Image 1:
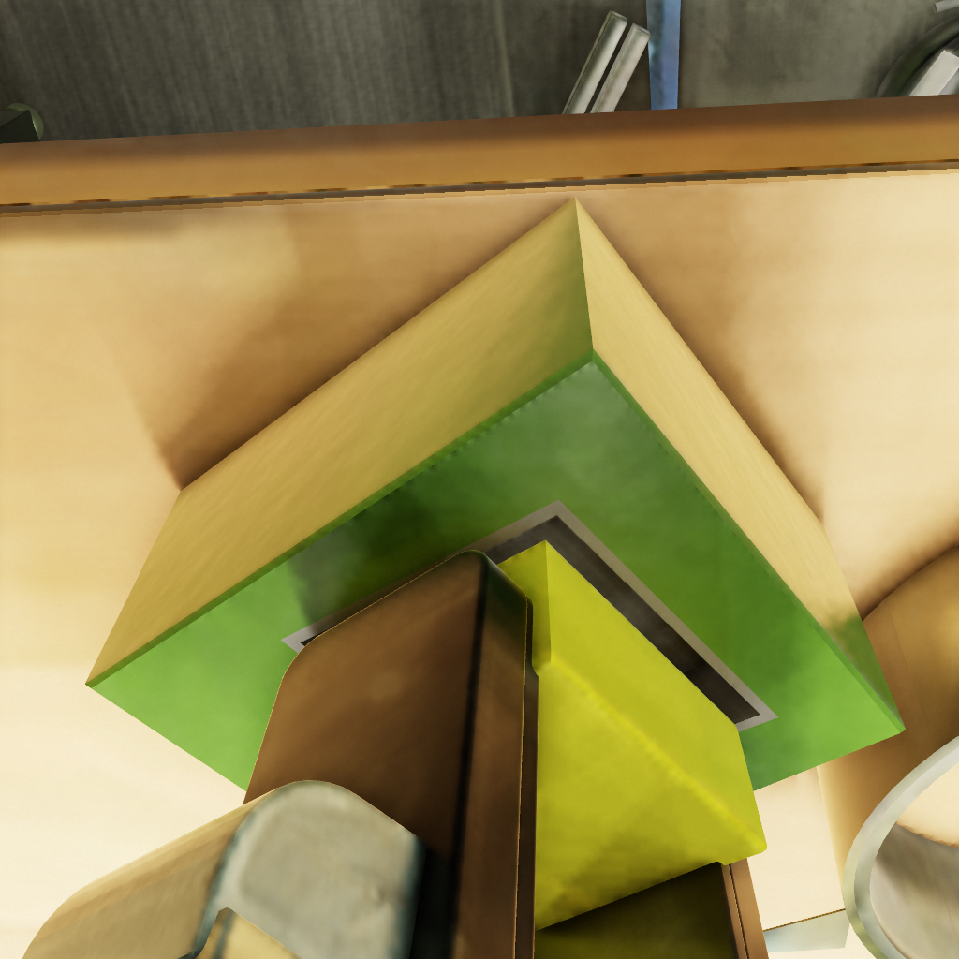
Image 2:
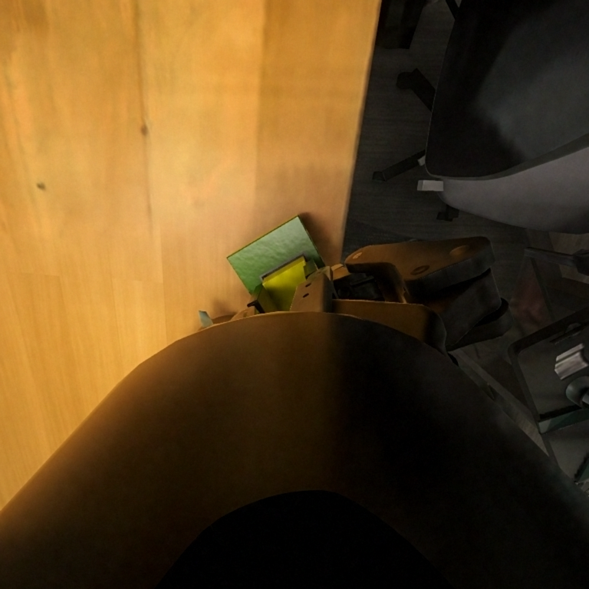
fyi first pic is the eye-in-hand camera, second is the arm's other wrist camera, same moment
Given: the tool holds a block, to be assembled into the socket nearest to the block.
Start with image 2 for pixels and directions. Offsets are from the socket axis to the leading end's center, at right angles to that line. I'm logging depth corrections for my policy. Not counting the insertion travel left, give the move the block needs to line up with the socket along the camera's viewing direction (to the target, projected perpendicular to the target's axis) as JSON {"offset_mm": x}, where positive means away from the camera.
{"offset_mm": 1}
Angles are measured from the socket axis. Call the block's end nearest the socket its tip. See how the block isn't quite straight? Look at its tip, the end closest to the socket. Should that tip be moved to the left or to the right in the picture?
Right
